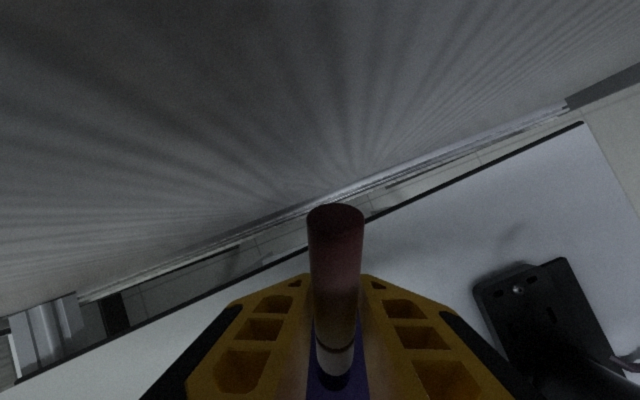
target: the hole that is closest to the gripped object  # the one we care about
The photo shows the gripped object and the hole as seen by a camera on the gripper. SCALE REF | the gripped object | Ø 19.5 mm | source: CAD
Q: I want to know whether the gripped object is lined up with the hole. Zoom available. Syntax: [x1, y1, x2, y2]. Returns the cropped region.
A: [250, 230, 420, 400]
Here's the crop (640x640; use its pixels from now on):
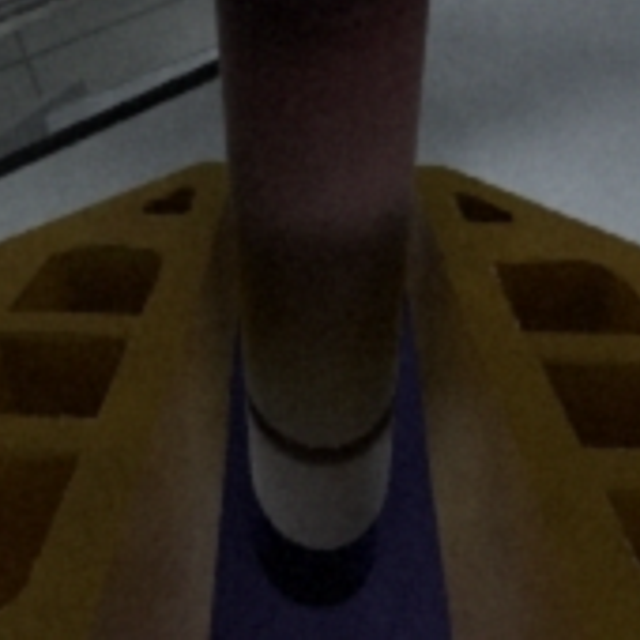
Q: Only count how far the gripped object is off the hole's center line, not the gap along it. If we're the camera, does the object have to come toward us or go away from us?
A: away from us
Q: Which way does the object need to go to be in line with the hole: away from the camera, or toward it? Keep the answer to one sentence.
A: It needs to go away from the camera.
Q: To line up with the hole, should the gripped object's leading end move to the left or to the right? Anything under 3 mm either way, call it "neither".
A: neither
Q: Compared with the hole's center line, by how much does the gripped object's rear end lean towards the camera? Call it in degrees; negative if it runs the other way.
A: 2
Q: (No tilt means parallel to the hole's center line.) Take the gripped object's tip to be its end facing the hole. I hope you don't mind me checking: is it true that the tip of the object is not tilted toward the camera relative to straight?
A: Yes
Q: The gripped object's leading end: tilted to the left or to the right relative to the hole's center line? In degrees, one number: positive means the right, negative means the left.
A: 4
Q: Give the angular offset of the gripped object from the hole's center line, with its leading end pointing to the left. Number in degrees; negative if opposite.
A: -4
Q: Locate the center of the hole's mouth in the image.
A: (313, 522)
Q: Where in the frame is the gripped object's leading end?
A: (319, 466)
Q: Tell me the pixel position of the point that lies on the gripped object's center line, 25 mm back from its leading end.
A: (319, 363)
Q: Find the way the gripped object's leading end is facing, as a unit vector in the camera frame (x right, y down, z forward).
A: [0.03, 0.89, 0.46]
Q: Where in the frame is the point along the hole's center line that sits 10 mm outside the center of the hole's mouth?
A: (319, 489)
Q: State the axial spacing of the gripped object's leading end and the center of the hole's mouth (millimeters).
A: 20.5
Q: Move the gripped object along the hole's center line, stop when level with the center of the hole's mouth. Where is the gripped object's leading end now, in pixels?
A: (308, 537)
